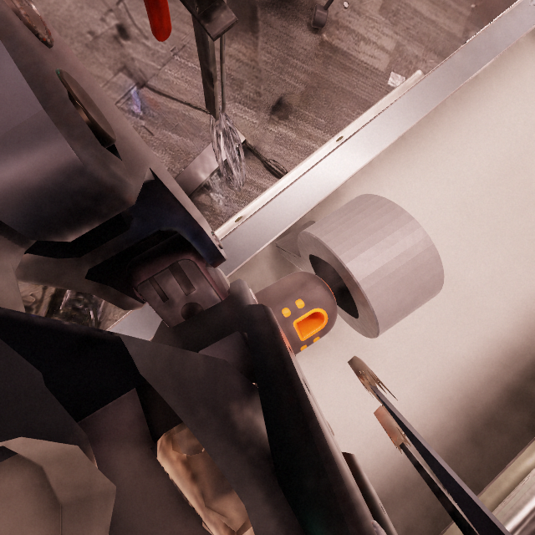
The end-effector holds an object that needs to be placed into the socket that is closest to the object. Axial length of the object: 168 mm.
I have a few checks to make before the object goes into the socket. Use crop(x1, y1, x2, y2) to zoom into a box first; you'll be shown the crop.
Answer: crop(250, 220, 400, 370)
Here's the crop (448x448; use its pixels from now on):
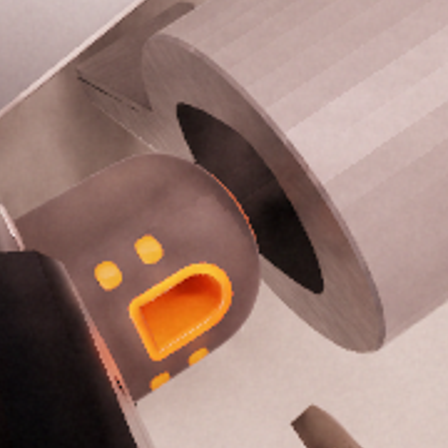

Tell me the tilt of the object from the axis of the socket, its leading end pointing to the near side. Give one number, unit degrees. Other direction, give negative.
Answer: -7

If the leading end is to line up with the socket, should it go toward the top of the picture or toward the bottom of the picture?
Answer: Up

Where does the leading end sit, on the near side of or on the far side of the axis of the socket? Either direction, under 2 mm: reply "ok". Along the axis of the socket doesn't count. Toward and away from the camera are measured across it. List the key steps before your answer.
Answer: Leading end at (231, 208), socket at (244, 195)
Gap along the axis ≈ 3.8 mm
Pushed straight in, it lands at (251, 195)
Its miss has a component of 5.2 px to the near side
Scale that way ≈ 1.69 px/mm
Offset = 5.2 / 1.69 = 3.1 mm
Final answer: Near side

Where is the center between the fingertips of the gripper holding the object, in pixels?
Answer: (2, 336)

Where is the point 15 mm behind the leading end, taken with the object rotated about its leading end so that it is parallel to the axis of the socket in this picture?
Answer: (153, 261)
